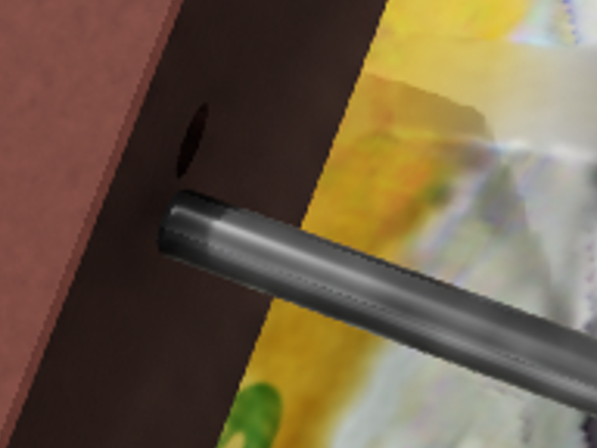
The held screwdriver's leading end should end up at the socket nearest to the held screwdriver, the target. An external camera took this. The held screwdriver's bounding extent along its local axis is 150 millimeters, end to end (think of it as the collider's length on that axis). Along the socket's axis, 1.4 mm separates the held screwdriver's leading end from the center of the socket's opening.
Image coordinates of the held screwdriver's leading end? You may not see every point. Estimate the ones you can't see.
(167, 218)

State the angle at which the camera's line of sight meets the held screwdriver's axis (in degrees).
78

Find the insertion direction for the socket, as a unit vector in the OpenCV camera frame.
[-0.92, -0.34, 0.18]

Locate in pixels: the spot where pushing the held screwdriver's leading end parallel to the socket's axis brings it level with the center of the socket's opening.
(149, 211)

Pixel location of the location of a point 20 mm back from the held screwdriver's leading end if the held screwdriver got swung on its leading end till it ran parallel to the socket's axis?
(427, 318)

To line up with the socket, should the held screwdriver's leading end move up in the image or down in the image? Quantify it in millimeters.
6.1 mm up

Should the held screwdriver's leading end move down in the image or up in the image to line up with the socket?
Up

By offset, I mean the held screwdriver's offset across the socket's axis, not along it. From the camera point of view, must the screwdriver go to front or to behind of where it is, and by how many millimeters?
To behind, 5.3 mm

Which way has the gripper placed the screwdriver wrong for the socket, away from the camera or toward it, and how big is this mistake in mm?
Toward the camera, 5.3 mm.
